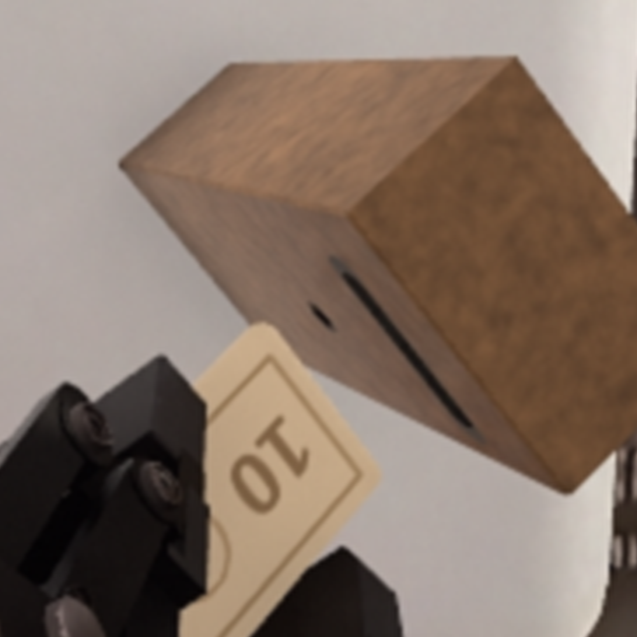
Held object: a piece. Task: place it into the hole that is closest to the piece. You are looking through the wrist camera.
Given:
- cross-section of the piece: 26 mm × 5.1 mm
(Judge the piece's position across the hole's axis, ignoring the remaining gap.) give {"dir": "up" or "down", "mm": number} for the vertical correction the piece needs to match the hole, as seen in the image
{"dir": "down", "mm": 3}
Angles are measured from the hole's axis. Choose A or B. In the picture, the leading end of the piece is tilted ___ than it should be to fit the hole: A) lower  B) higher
B
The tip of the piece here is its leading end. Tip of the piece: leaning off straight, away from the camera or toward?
Away
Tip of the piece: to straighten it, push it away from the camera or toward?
Toward
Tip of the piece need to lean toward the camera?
Yes
